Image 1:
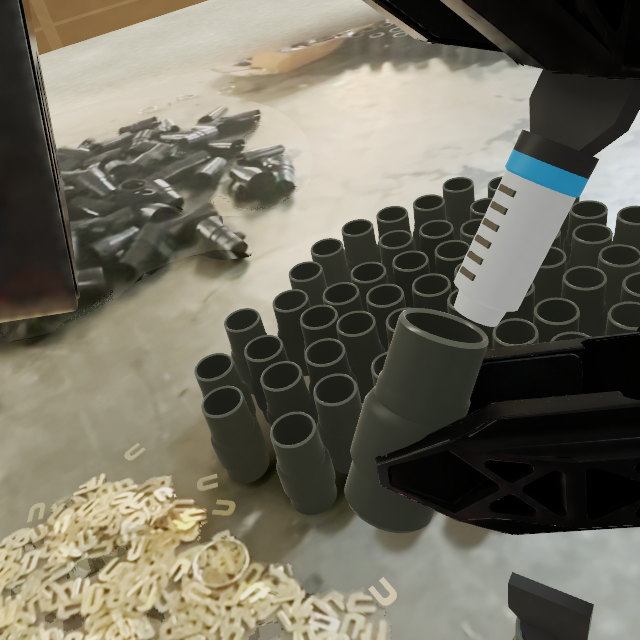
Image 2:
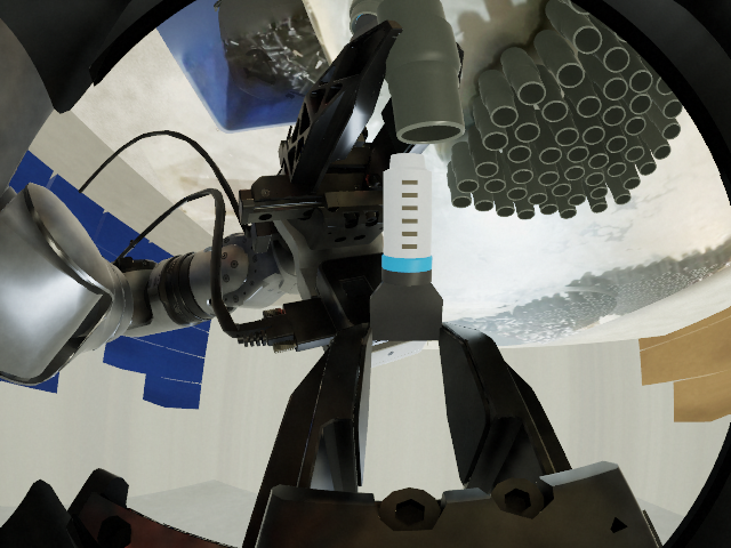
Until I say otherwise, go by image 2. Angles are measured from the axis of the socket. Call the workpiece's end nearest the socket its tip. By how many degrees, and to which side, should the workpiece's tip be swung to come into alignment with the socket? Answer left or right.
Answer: 6 degrees, left
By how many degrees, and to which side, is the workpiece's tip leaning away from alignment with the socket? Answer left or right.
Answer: 6 degrees, right
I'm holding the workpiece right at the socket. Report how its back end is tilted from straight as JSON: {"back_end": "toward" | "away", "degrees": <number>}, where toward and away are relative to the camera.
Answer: {"back_end": "away", "degrees": 4}
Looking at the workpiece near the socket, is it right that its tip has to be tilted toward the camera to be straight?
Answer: No
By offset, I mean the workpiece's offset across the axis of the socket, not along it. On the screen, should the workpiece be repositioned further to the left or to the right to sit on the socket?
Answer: It should be repositioned further to the right.
